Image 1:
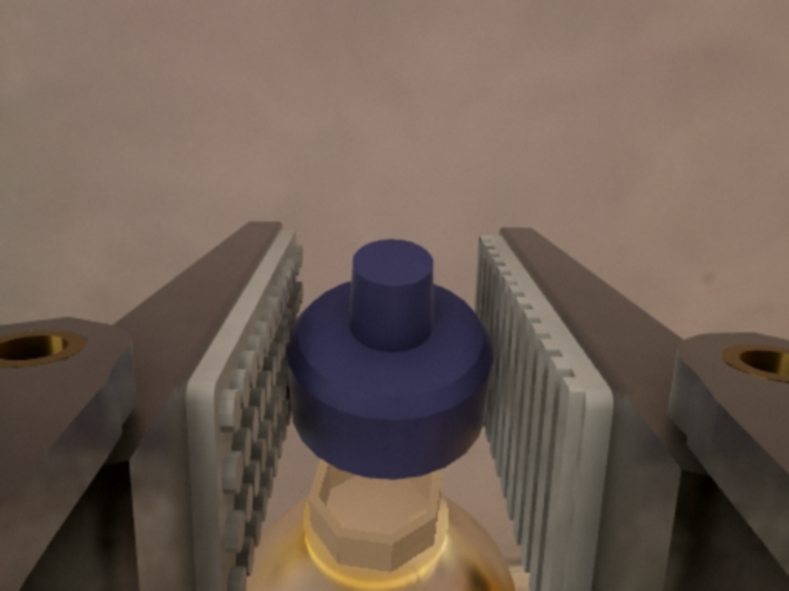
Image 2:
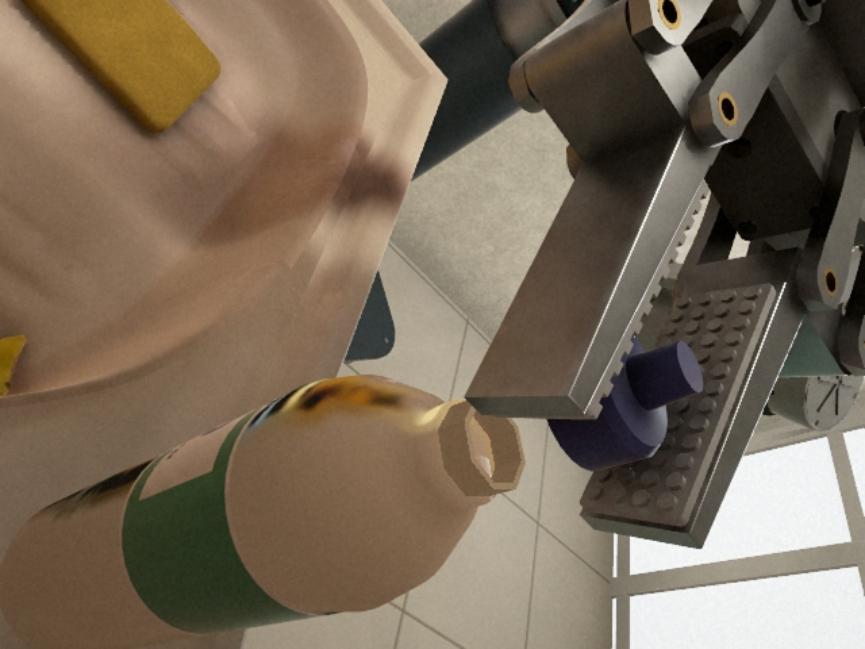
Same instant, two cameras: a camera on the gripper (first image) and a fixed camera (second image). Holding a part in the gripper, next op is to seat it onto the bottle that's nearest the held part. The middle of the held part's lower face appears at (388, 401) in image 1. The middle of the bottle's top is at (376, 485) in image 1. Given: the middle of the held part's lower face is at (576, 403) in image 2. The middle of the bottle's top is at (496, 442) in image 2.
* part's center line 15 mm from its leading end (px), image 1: (391, 310)
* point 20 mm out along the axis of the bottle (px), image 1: (377, 388)
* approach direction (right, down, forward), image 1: [-0.02, 0.79, 0.62]
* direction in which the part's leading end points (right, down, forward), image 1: [-0.03, 0.79, 0.61]
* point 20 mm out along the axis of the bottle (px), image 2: (582, 415)
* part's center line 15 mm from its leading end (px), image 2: (651, 379)
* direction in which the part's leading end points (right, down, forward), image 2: [-0.73, 0.35, 0.59]
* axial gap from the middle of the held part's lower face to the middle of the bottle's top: 19.5 mm
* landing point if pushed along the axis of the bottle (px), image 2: (493, 431)
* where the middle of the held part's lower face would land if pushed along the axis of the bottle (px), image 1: (387, 496)
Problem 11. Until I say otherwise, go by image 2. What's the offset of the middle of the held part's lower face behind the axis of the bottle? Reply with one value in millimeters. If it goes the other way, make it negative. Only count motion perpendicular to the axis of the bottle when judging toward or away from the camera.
0.3
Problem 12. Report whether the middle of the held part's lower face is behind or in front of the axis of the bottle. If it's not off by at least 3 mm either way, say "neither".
neither
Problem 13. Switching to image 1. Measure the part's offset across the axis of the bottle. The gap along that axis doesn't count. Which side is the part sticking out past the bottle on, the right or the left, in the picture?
right
